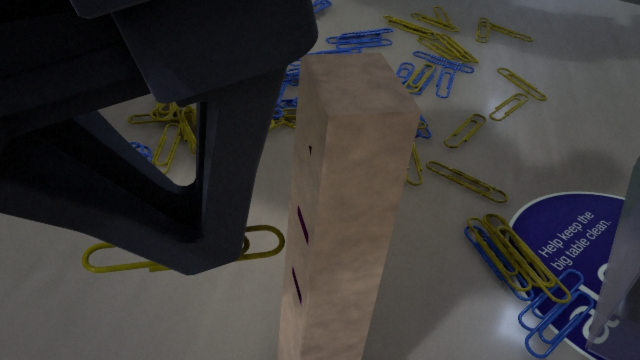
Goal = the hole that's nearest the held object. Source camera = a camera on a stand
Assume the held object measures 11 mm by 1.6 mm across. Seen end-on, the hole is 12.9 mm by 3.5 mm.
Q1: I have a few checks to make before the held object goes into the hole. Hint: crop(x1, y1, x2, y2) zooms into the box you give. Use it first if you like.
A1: crop(220, 190, 340, 310)
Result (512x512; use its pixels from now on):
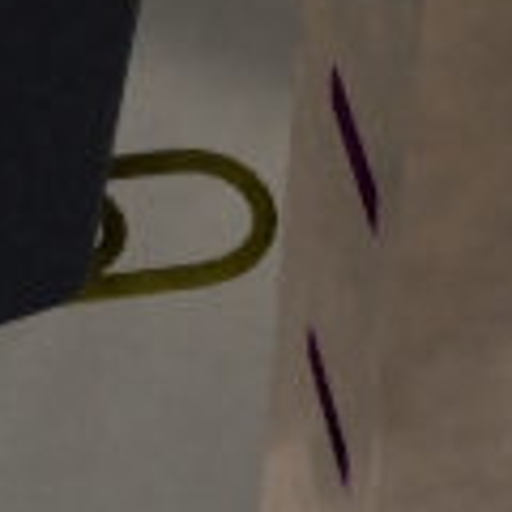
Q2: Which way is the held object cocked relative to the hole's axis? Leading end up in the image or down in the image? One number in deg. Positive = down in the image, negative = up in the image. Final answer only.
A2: -1
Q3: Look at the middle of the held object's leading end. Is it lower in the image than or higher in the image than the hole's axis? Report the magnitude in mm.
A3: lower, 3.2 mm
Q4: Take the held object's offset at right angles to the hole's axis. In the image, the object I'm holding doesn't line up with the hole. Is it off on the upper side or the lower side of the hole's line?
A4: lower
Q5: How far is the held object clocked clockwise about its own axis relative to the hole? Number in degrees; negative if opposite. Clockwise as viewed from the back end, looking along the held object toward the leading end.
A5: 4
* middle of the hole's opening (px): x=353, y=146
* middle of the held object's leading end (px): x=275, y=206
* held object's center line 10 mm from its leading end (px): x=115, y=225
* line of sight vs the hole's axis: 78°
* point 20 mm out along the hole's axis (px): x=29, y=179
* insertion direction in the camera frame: [0.97, -0.08, 0.24]
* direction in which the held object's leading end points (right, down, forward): [0.96, -0.09, 0.26]
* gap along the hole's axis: 4.9 mm
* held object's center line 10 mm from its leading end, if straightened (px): x=115, y=223
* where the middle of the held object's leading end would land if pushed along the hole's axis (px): x=351, y=198
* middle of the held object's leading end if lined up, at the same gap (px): x=276, y=154
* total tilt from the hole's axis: 1°
